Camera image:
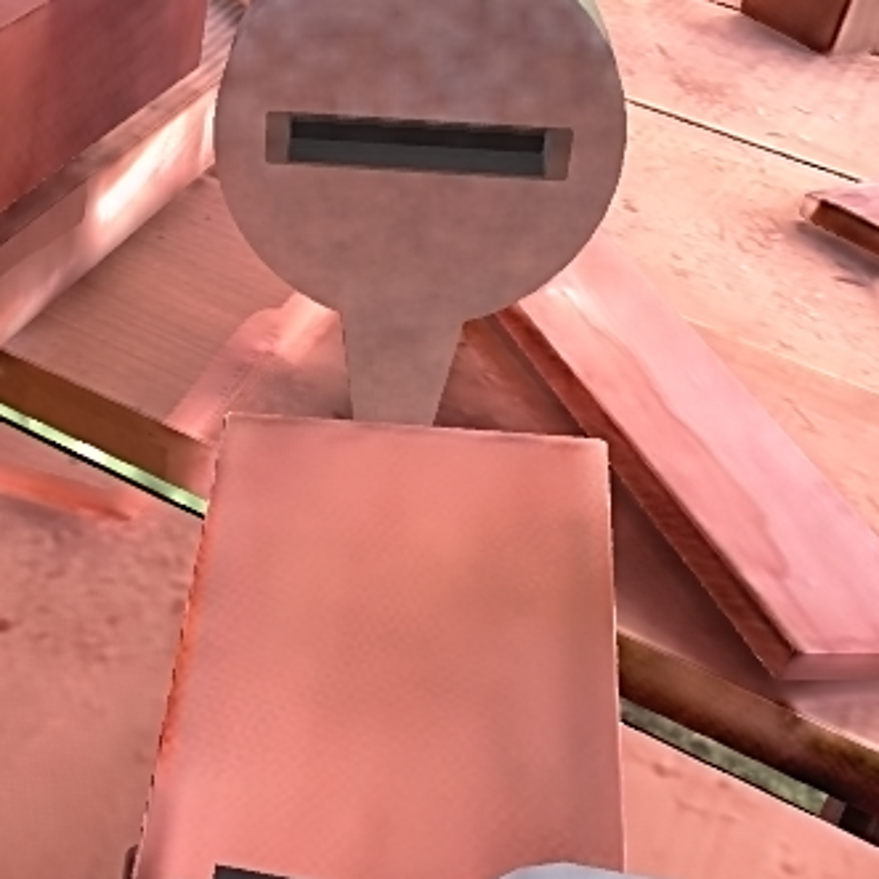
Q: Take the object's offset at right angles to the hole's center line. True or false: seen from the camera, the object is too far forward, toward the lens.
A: True
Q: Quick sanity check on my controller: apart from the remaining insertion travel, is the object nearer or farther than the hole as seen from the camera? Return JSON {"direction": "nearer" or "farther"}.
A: {"direction": "nearer"}
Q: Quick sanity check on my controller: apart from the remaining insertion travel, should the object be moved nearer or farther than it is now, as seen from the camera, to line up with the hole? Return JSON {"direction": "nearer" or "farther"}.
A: {"direction": "farther"}
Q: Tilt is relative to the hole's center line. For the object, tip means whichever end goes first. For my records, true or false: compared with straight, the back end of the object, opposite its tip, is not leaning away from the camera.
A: False
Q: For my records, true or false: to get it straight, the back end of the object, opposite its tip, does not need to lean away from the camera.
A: True
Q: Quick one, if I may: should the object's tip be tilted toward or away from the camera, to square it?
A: Away
